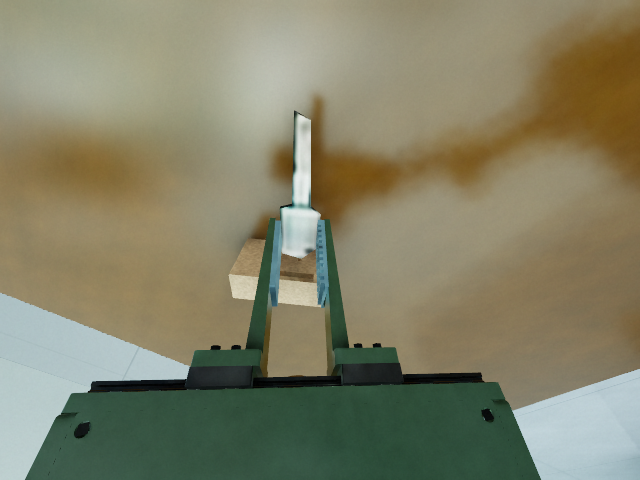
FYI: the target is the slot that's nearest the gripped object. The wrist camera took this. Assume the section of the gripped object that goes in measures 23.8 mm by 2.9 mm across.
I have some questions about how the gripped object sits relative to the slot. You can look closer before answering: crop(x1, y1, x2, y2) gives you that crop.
crop(190, 90, 390, 290)
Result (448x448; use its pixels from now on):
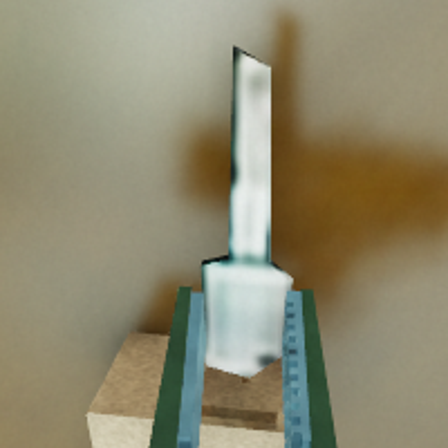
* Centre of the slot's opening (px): (237, 414)
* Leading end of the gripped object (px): (244, 374)
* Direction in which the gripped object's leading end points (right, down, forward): [-0.06, 0.81, 0.59]
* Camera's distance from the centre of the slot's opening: 19.6 cm
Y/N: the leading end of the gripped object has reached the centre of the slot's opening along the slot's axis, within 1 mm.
No
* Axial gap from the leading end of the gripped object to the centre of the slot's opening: 16.8 mm
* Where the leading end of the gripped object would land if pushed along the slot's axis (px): (243, 414)
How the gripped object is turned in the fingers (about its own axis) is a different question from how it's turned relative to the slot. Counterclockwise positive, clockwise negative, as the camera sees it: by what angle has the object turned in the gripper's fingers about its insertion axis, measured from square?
-5°
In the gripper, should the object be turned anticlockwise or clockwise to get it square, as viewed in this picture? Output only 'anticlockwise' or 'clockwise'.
anticlockwise
